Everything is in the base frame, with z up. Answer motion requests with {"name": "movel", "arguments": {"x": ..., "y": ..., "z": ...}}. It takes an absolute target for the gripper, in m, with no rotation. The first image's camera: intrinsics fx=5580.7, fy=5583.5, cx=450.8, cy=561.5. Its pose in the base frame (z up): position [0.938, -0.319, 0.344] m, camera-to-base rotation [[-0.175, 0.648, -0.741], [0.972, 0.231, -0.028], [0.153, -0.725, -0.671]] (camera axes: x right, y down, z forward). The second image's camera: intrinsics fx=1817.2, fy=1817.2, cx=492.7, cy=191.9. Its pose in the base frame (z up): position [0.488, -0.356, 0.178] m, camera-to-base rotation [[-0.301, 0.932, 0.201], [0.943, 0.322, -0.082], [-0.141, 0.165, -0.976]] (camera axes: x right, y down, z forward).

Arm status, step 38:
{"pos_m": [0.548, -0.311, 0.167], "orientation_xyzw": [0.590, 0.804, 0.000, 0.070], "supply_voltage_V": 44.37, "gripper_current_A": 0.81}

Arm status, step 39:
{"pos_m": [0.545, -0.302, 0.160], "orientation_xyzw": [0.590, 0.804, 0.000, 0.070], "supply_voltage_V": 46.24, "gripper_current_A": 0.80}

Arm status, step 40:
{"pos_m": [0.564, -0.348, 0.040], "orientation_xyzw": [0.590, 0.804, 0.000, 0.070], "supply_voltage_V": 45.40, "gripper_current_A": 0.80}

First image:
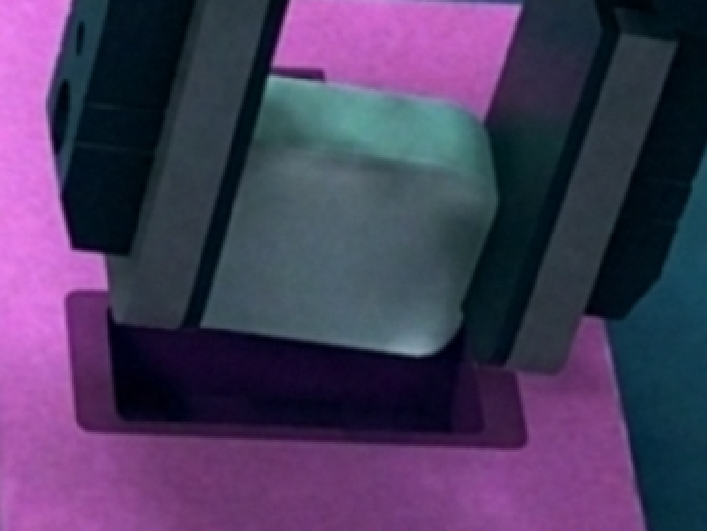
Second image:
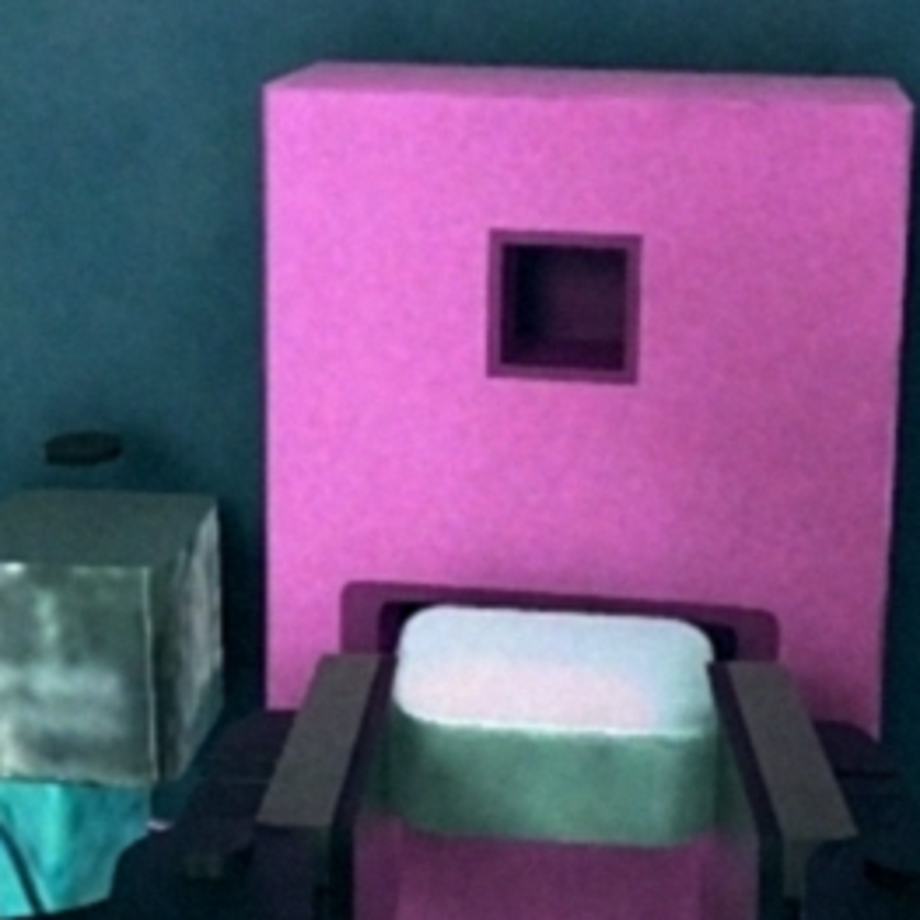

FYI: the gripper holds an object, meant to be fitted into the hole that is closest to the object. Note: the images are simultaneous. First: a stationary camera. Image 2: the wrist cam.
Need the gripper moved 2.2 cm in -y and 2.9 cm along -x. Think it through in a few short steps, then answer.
Now at [0.564, -0.348, 0.040]
Move by [-0.029, -0.022, 0.000]
x: 0.564 - 0.029 = 0.535
y: -0.348 - 0.022 = -0.370
z: 0.040 + 0.000 = 0.040
So: {"name": "movel", "arguments": {"x": 0.535, "y": -0.370, "z": 0.040}}
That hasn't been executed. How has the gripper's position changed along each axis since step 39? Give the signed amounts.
[0.019, -0.046, -0.120]
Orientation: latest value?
[0.590, 0.804, 0.000, 0.070]
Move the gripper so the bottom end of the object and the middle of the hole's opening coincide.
{"name": "movel", "arguments": {"x": 0.568, "y": -0.347, "z": 0.036}}
